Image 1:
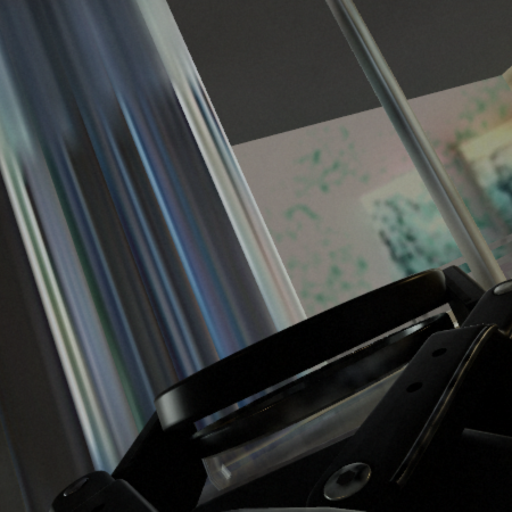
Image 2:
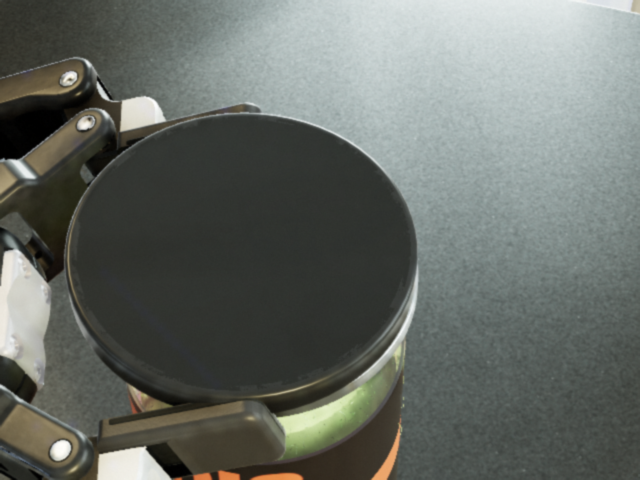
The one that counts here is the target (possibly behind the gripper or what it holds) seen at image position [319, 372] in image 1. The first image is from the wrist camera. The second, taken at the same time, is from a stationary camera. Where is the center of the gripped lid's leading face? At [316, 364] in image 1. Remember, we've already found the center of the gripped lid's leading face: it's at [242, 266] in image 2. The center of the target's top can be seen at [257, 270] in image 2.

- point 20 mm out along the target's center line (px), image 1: [289, 304]
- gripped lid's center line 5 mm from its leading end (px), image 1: [308, 346]
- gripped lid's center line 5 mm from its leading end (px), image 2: [242, 254]
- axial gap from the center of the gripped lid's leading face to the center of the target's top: 2.5 mm
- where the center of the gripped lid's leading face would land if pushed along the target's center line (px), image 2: [243, 272]
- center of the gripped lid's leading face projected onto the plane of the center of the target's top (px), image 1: [320, 373]

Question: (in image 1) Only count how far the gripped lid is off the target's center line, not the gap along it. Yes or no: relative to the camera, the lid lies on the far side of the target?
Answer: No

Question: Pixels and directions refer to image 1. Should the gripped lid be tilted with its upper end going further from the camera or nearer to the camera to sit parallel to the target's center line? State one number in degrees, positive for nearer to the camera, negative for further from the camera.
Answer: 1

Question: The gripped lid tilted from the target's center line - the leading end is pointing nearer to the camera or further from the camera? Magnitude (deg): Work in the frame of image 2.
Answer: 1 degree further

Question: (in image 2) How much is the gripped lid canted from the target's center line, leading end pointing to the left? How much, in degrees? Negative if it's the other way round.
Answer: 1

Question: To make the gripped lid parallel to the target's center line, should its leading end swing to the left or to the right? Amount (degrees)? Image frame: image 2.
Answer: 1 degree right
